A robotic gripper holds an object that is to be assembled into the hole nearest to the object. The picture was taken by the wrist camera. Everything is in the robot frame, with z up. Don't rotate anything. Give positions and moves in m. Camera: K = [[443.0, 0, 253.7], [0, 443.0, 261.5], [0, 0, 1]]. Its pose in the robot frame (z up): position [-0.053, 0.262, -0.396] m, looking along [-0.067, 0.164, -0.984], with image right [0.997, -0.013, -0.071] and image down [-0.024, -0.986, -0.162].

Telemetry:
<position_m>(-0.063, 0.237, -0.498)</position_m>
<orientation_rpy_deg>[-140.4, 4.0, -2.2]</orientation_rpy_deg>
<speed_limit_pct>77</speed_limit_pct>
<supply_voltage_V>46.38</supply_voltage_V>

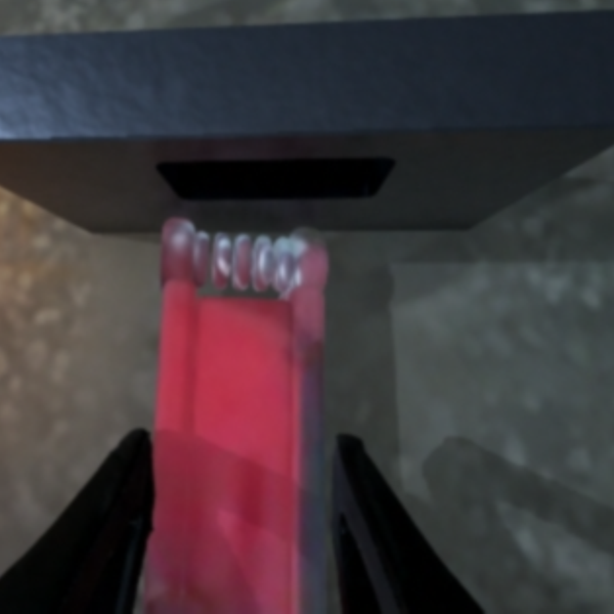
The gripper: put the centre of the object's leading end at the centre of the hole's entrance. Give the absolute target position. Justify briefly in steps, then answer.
Now at (-0.063, 0.237, -0.498)
Move by (0.009, 0.002, 0.028)
x: -0.063 + 0.009 = -0.054
y: 0.237 + 0.002 = 0.239
z: -0.498 + 0.028 = -0.470
=> (-0.054, 0.239, -0.470)

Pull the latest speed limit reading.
77%
